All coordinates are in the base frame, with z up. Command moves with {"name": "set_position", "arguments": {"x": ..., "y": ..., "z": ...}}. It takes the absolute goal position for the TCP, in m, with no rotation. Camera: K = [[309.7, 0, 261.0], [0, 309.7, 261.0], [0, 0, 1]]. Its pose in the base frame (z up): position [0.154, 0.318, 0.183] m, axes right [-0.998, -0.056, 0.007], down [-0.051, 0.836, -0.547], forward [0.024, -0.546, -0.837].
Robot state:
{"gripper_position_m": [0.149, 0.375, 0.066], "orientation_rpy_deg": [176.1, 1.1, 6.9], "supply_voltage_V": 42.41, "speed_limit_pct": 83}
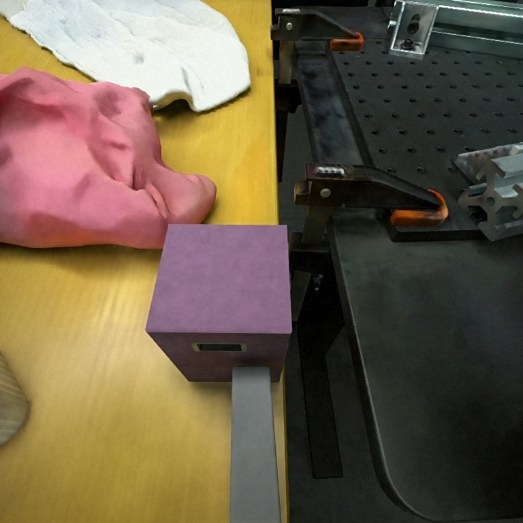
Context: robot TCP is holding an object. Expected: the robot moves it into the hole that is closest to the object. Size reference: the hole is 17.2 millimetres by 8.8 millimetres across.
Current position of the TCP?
[0.149, 0.375, 0.066]
